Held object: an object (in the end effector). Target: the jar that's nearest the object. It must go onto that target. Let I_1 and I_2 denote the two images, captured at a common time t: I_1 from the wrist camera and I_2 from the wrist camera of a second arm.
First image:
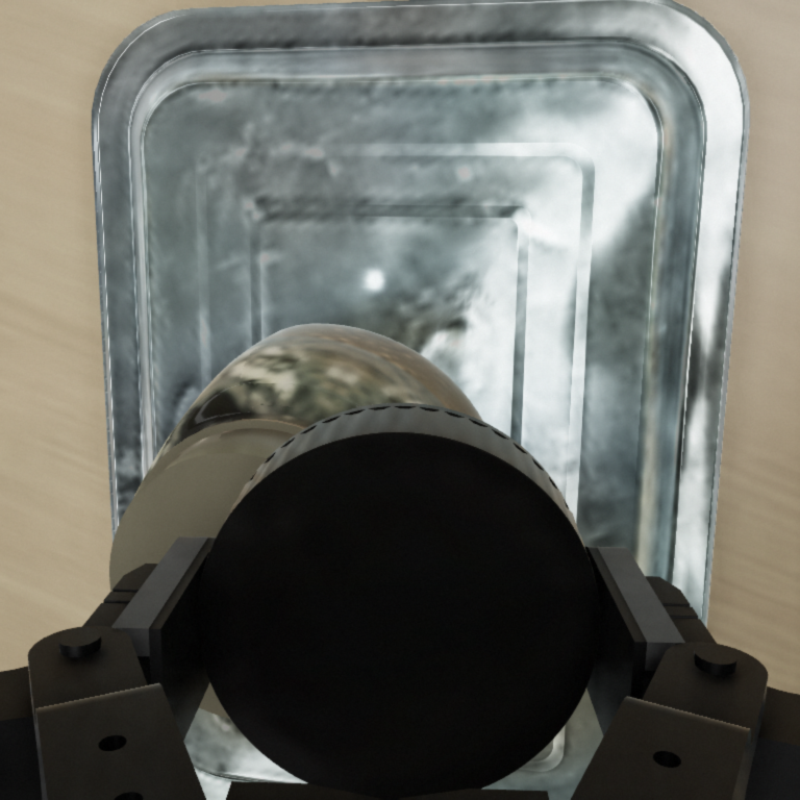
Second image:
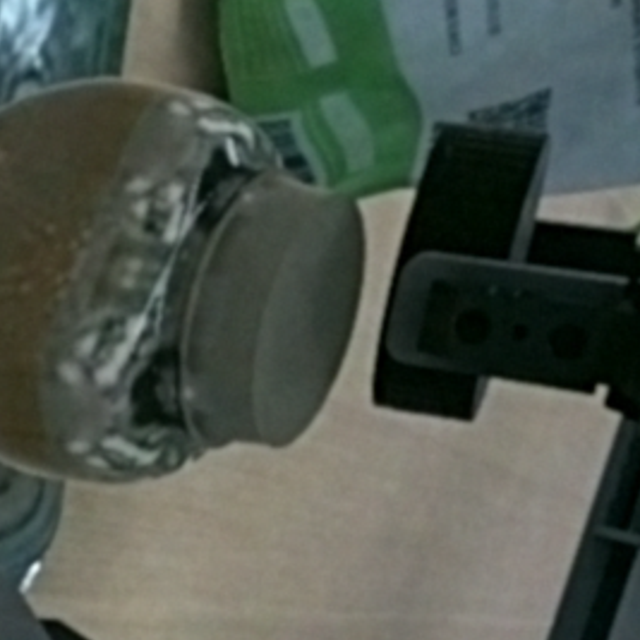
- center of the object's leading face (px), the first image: (401, 577)
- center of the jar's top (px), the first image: (239, 591)
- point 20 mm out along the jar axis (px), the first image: (196, 637)
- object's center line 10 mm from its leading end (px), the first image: (400, 602)
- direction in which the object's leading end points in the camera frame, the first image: [0.02, -0.22, 0.98]
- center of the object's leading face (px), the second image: (411, 267)
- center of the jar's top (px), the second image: (311, 322)
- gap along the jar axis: 7.2 mm
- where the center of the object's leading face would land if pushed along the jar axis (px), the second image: (377, 261)
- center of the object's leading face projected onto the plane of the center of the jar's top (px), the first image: (409, 562)
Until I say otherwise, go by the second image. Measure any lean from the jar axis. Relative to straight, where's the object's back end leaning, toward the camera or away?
It's leaning away from the camera.
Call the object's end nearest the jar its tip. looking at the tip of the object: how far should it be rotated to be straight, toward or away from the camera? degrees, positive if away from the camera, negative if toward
+10°
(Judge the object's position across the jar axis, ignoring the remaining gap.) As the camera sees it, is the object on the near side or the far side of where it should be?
the far side
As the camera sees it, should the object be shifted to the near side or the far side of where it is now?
the near side
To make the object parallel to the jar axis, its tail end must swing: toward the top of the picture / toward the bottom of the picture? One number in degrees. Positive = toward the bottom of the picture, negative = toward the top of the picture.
1
